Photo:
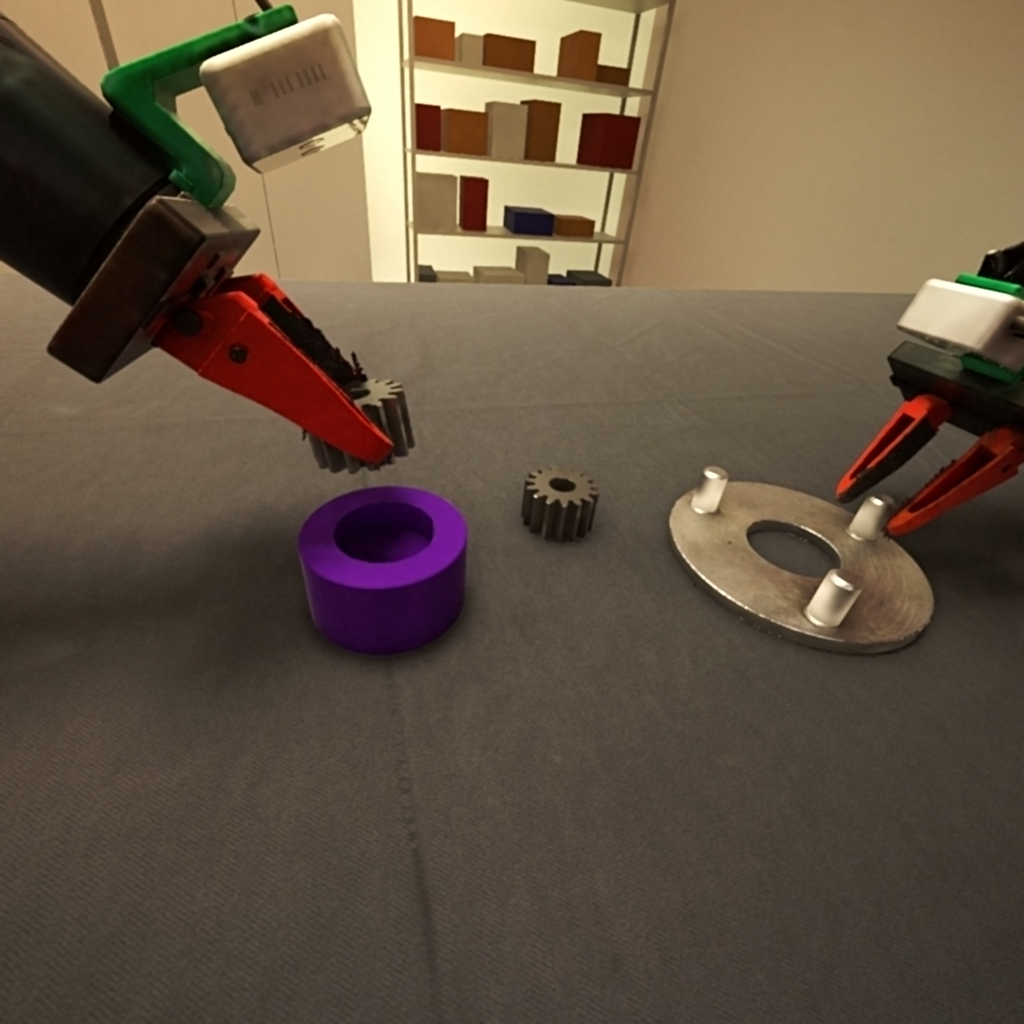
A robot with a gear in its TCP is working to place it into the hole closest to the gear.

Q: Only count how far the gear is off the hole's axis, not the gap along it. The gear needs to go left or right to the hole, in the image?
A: Right
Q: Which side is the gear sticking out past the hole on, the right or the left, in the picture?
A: left
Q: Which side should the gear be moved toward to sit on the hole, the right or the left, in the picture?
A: right
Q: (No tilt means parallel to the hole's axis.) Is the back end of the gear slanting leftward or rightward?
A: It slants leftward.
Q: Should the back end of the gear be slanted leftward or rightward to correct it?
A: It should be slanted rightward.
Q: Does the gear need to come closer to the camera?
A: Yes.
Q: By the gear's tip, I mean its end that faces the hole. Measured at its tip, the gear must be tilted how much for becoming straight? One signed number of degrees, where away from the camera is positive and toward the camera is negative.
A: +6°
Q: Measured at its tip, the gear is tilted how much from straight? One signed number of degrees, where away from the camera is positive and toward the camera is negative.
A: -6°
